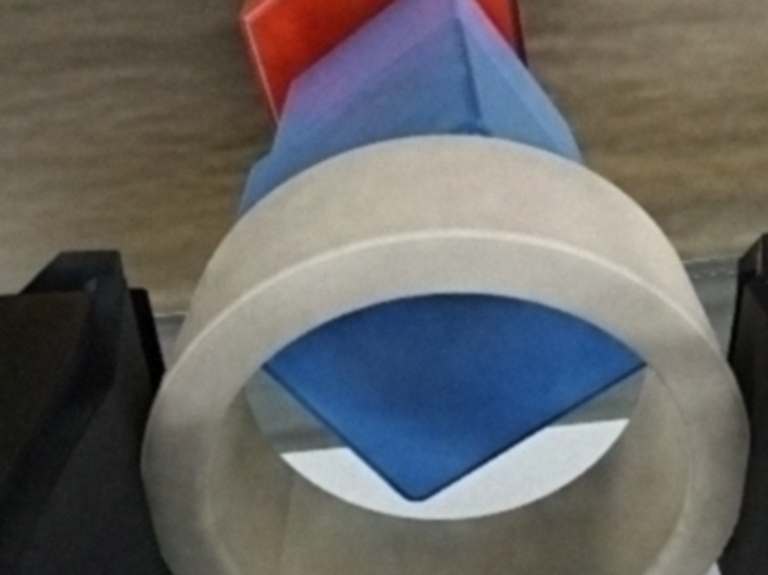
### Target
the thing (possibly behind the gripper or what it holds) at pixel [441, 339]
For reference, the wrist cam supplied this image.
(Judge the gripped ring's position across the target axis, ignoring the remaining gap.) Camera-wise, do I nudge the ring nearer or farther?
farther
